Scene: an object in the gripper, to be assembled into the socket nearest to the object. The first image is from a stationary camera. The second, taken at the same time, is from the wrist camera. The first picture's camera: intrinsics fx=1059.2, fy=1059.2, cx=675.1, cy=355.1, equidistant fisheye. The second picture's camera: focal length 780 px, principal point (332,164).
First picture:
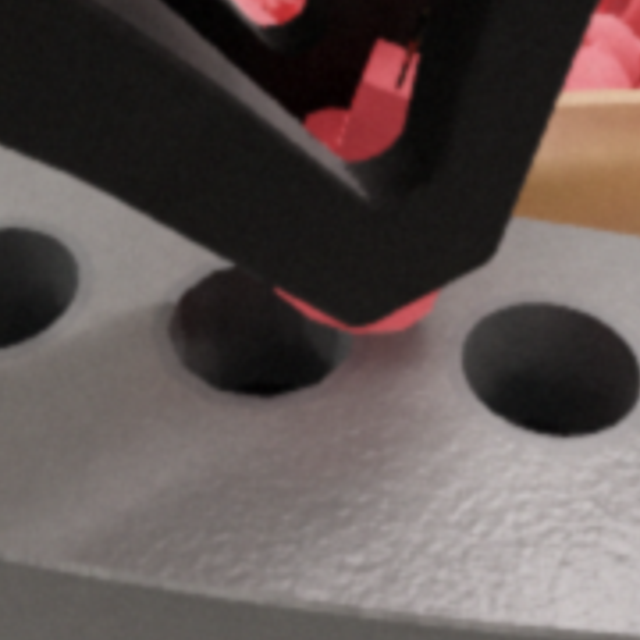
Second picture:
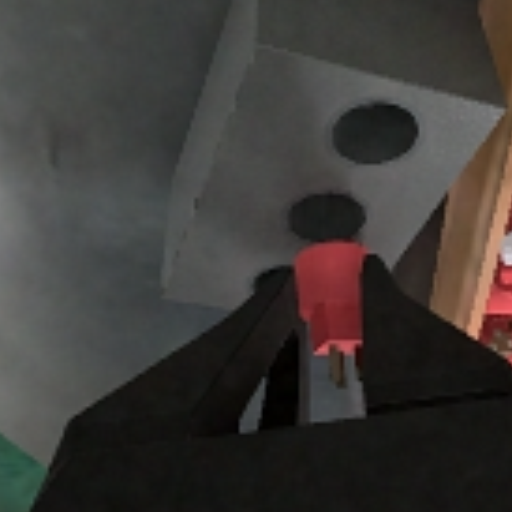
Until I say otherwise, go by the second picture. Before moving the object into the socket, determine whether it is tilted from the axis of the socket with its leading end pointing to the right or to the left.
Left

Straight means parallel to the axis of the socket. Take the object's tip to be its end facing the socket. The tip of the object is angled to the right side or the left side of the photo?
It is angled to the left side.

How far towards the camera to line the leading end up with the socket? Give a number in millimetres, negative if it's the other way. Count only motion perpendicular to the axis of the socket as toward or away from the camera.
8.0

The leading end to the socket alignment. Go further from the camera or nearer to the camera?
Nearer

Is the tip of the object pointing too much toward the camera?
Yes

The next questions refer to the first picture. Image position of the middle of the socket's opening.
(262,325)

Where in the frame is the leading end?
(344,277)

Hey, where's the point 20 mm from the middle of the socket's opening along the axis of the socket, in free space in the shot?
(264,149)

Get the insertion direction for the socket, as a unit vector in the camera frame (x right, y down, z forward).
[-0.26, 0.69, 0.67]

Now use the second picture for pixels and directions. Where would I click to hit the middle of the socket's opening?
(326,218)

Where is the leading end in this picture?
(331,254)

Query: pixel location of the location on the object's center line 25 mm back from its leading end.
(343,363)

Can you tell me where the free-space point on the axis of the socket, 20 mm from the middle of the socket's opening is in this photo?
(331,293)

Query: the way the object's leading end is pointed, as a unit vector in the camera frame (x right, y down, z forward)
[-0.10, -0.88, 0.46]

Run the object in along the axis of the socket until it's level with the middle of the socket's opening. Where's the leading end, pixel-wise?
(330,240)

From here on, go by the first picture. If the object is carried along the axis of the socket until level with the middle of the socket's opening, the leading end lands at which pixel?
(342,308)

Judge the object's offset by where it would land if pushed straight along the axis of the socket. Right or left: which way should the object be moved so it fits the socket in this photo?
left
